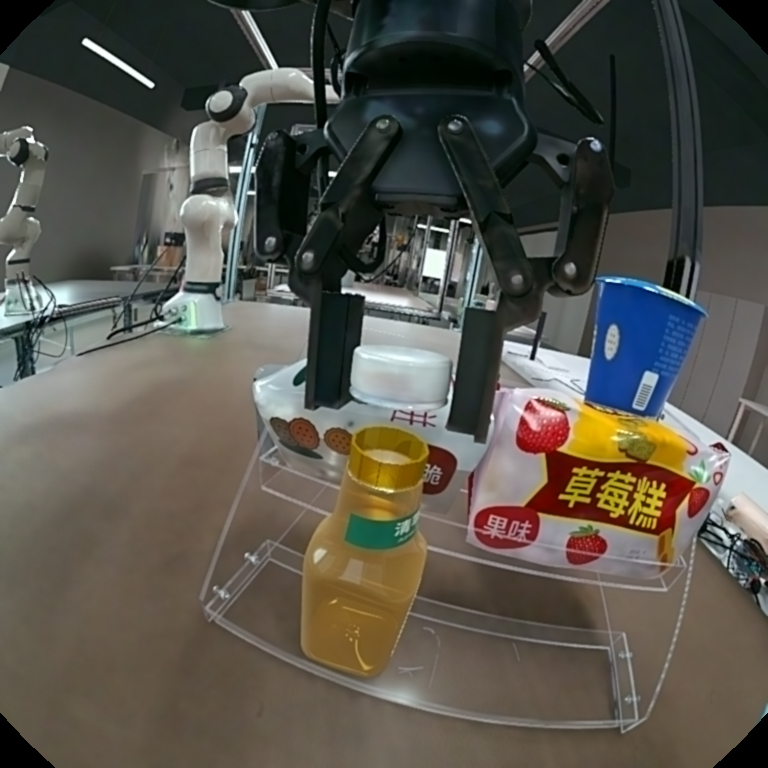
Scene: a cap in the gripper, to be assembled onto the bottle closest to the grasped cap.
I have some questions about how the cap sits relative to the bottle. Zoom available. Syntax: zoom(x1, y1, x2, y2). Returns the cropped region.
zoom(280, 330, 490, 540)
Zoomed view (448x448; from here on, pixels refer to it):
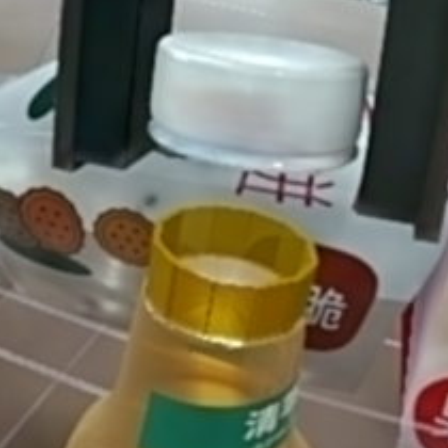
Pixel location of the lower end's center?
(253, 139)
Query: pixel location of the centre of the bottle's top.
(235, 241)
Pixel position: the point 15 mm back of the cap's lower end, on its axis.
(263, 59)
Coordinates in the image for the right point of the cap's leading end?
(358, 153)
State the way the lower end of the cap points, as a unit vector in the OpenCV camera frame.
[-0.11, 0.97, 0.23]
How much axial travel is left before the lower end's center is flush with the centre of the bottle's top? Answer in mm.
21.8 mm
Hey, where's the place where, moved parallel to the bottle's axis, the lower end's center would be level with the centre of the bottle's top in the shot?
(234, 242)
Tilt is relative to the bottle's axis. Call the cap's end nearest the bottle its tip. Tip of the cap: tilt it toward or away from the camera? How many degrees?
Away, 5°
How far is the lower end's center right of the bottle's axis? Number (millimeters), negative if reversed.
-0.2
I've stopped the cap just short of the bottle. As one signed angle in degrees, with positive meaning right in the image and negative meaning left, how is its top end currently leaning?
-3°
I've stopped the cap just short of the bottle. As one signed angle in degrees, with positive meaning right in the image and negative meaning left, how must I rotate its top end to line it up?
3°
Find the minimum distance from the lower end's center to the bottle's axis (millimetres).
0.5 mm
